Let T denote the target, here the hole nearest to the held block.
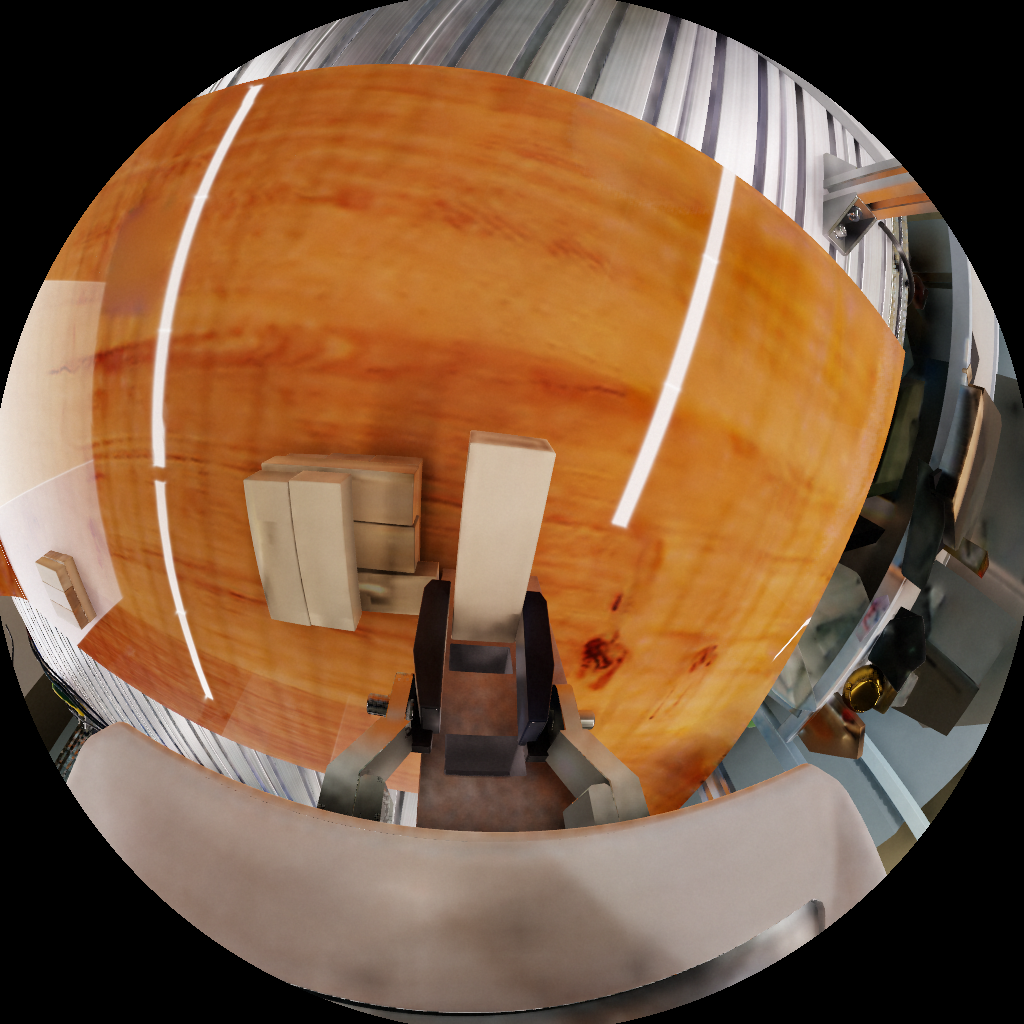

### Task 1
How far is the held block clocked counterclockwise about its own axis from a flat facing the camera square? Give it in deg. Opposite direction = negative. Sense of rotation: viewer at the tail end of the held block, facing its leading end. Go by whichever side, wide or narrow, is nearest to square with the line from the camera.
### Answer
7

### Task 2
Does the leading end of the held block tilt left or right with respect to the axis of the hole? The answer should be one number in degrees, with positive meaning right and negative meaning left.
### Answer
0

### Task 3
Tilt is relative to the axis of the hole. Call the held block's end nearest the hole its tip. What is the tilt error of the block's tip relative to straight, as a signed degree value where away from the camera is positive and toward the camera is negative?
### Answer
+5°

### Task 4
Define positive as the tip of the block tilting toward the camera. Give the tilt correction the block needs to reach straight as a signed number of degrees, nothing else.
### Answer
5

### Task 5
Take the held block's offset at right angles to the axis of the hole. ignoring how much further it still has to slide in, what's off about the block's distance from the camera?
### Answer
it's too far

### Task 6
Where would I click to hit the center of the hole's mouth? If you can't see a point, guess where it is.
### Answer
(480, 658)

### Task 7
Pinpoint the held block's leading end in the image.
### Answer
(482, 628)

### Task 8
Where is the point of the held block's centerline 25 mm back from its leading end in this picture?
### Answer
(490, 579)

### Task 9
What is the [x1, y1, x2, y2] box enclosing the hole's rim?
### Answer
[448, 643, 513, 674]

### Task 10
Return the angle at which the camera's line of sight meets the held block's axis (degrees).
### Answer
45°

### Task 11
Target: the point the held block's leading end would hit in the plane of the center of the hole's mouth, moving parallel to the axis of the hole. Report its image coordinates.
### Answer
(479, 652)

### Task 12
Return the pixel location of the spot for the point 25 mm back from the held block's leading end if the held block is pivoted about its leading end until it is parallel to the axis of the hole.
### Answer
(489, 575)
